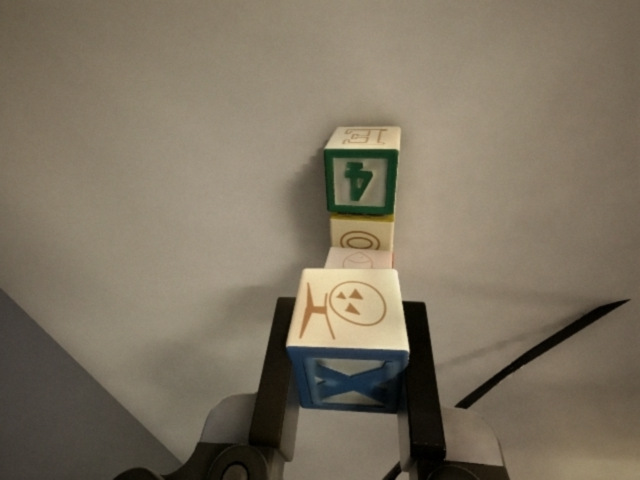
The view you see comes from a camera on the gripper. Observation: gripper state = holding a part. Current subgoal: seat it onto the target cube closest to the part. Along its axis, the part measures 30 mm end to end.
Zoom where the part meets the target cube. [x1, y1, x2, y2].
[160, 150, 490, 480]
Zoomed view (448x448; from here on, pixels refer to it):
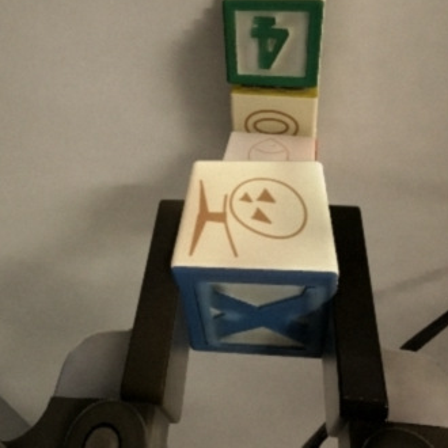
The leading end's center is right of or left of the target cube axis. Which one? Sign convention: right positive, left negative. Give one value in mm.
1
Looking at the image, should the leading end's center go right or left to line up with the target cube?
left
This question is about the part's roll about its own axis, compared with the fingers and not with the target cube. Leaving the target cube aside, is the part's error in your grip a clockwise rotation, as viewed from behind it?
No
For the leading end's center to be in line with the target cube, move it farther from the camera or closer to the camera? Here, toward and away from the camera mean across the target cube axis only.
farther
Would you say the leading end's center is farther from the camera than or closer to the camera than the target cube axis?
closer
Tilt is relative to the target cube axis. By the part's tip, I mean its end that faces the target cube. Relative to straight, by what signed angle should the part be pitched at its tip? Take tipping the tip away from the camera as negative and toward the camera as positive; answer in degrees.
+2°
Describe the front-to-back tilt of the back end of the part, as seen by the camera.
Leaning toward the camera
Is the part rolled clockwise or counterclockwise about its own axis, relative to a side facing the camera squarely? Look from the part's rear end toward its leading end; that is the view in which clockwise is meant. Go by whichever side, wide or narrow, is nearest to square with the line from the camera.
counterclockwise
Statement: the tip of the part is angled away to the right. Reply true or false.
false
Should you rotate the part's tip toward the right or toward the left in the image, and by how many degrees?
Toward the right, 6°
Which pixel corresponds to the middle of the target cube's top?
(272, 114)
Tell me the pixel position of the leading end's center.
(258, 203)
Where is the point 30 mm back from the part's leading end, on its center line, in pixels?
(254, 316)
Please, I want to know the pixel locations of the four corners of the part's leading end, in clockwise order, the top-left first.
(193, 158), (322, 158), (317, 244), (206, 241)
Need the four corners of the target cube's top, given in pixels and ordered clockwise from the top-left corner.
(228, 92), (318, 96), (315, 135), (231, 129)
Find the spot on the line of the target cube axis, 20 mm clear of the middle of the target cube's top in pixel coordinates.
(265, 150)
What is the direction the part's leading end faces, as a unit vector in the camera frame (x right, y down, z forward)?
[0.11, -0.57, 0.81]
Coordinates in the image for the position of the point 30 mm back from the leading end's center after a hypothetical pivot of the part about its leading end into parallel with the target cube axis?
(237, 315)
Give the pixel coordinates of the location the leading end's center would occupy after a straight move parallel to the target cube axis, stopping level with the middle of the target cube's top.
(277, 103)
